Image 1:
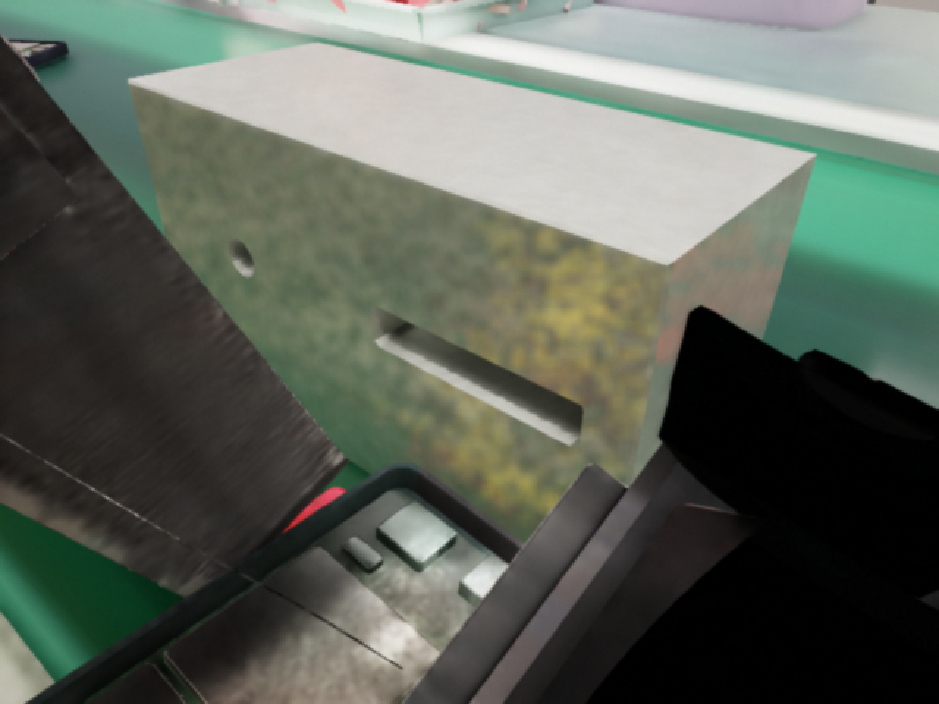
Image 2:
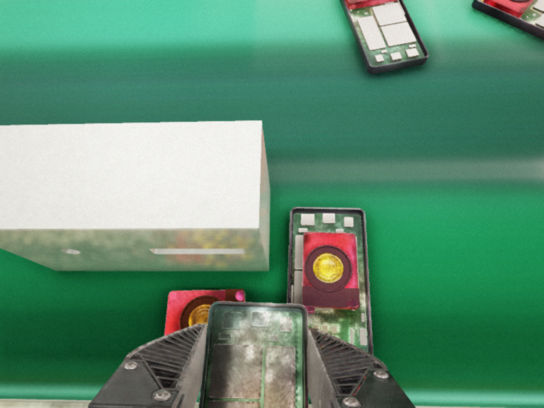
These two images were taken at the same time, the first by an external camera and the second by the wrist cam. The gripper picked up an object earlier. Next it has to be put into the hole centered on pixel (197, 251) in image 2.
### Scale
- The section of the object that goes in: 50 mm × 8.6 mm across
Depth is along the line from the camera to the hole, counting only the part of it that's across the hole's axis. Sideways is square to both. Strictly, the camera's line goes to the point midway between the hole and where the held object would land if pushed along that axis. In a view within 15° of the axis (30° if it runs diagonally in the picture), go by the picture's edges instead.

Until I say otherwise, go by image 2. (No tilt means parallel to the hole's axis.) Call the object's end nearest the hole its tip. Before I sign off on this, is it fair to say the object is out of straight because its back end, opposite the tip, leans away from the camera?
No
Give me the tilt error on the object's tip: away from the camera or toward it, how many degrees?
Away from the camera, 2.9°
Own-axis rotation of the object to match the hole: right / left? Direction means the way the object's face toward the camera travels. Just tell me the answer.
left
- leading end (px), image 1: (523, 562)
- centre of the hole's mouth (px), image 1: (466, 371)
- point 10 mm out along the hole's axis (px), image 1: (431, 396)
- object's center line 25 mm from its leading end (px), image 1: (401, 680)
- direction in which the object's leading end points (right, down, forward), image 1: [0.64, -0.38, 0.67]
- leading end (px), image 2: (258, 303)
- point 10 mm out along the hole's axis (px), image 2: (196, 269)
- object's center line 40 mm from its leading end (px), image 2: (255, 390)
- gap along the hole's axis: 27.2 mm
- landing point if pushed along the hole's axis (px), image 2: (260, 252)
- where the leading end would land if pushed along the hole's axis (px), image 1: (619, 463)
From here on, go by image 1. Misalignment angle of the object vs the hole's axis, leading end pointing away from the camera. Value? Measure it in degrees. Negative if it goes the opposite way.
+2.3
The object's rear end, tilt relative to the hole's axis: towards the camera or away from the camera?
towards
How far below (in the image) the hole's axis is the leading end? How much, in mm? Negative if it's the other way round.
+29.8
